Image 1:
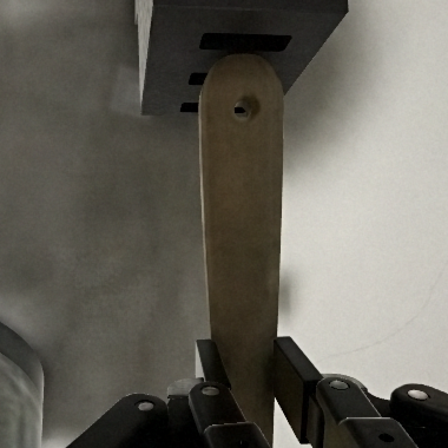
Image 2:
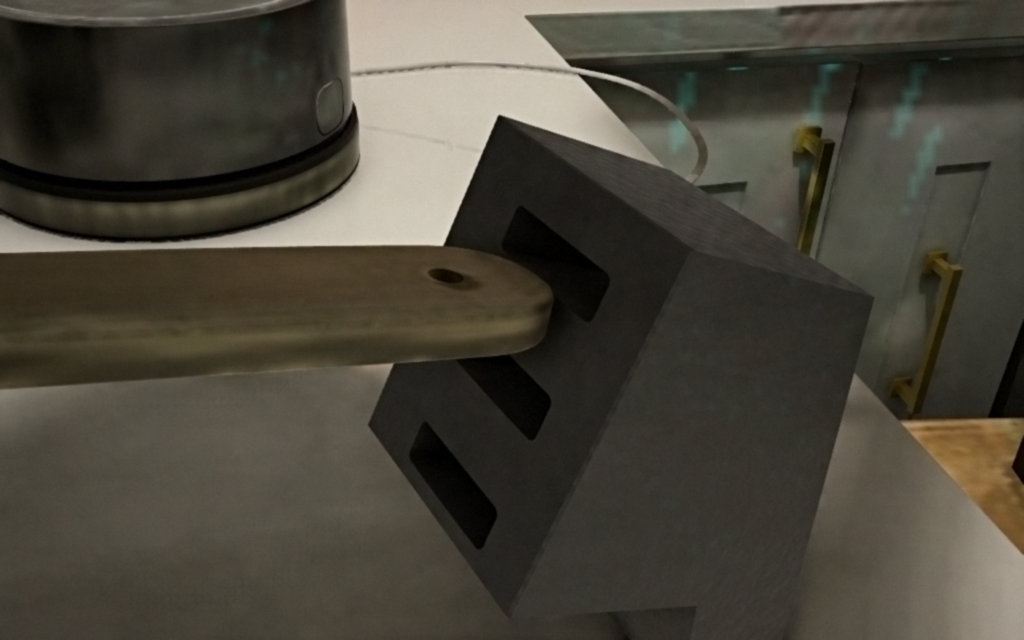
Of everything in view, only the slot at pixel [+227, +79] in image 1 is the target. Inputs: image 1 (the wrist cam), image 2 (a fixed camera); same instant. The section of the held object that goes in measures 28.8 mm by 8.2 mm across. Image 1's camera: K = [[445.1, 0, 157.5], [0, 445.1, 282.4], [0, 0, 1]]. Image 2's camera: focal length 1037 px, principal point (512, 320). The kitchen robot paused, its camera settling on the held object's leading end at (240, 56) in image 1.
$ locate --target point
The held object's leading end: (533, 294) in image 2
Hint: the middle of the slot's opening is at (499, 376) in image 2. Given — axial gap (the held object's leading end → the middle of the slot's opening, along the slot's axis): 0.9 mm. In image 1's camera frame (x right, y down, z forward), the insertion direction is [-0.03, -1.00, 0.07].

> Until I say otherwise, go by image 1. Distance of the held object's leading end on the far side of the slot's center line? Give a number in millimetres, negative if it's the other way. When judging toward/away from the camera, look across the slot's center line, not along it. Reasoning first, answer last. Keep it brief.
Image 1: leading end at (240, 56), slot at (227, 79)
Image 2: leading end at (533, 294), slot at (499, 376)
Let g be the gap along the axis, d the offset away from image 1's camera, and s the offset to the right in image 1
s ≈ 4.8 mm
In image 1 it looks -6.8 mm out along the axis: 0.88 g + 0.47 d - 0.01 s = -6.8
In image 2 it looks -14.8 mm across the axis (down is positive): 0.98 d + 0.2 s = -14.8
Solving: g = 0.9 mm, d = -16.1 mm
=> -16.1

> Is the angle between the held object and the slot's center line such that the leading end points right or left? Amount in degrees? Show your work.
Leading end at (240, 56)
50 mm back along its center line: (241, 203)
If it were straight, that would be at (246, 199)
The difference has a component of 4.8 px left
At about 2.93 px/mm, that's 4.8 / 2.93 = 1.6 mm
Its tail end leans asin(1.6 / 50) = 2° that way, so its leading end points right
=> 2 degrees right

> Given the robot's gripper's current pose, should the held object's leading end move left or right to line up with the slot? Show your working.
Leading end at (240, 56), slot at (227, 79)
Gap along the axis ≈ 0.9 mm
Pushed straight in, it lands at (240, 54)
Its miss has a component of 13.5 px right
Scale that way ≈ 2.81 px/mm
Offset = 13.5 / 2.81 = 4.8 mm
=> Left

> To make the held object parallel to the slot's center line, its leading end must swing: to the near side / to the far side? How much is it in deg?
11 degrees to the far side

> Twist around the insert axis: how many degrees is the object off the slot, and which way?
4°, counterclockwise
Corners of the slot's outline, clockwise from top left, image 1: (191, 72), (269, 74), (261, 86), (187, 85)
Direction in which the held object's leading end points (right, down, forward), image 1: [-0.03, -0.99, -0.12]
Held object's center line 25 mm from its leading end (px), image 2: (406, 301)
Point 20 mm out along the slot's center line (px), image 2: (406, 365)
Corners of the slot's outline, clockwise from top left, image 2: (469, 314), (553, 400), (532, 444), (451, 356)
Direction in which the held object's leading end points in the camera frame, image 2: [0.82, -0.05, 0.57]
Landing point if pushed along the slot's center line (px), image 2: (537, 295)
